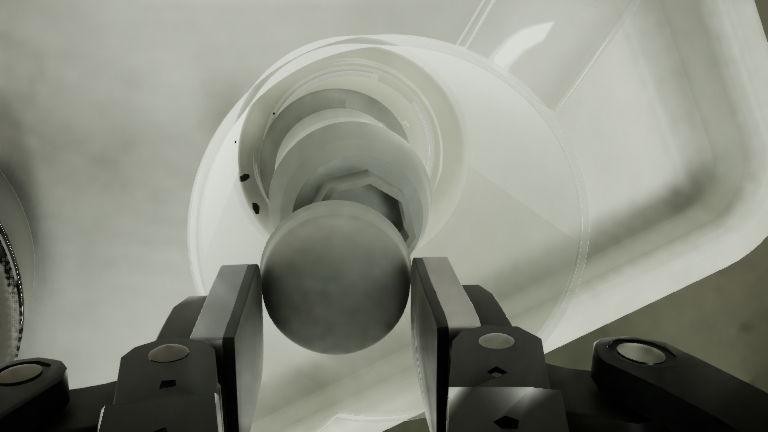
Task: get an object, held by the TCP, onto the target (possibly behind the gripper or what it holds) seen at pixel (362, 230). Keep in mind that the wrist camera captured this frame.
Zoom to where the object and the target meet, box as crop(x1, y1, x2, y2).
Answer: crop(170, 90, 480, 400)
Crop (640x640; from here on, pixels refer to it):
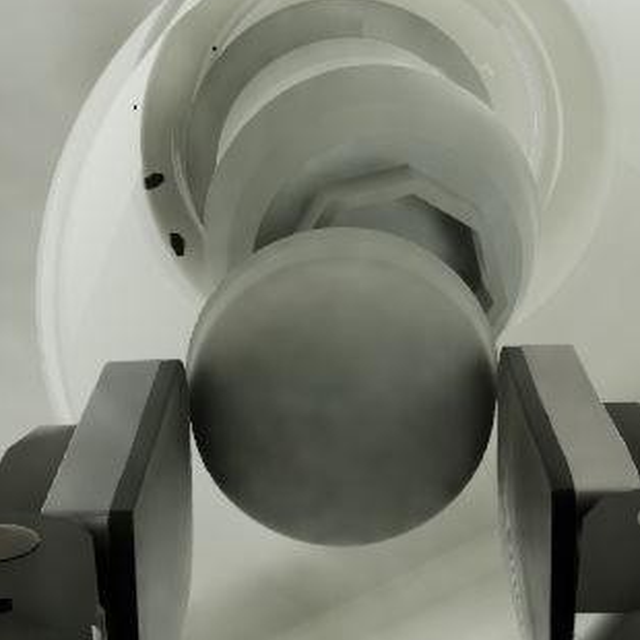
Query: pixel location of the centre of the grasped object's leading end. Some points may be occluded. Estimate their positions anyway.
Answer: (343, 379)
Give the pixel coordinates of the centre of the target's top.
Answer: (396, 290)
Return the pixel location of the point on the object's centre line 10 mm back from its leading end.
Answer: (342, 416)
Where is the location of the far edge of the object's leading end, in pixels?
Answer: (387, 517)
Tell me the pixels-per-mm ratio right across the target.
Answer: 9.6
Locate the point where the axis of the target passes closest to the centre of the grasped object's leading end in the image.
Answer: (417, 342)
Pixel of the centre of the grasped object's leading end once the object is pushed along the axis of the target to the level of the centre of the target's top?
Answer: (329, 323)
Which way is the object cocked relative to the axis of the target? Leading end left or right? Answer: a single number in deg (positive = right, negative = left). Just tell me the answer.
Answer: 4
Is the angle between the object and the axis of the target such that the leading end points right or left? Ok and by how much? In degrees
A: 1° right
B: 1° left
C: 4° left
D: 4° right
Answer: D
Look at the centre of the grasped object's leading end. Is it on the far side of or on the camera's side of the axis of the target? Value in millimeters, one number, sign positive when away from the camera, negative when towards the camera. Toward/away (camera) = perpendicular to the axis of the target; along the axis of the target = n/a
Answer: 1.2
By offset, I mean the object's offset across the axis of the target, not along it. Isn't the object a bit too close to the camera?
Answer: No
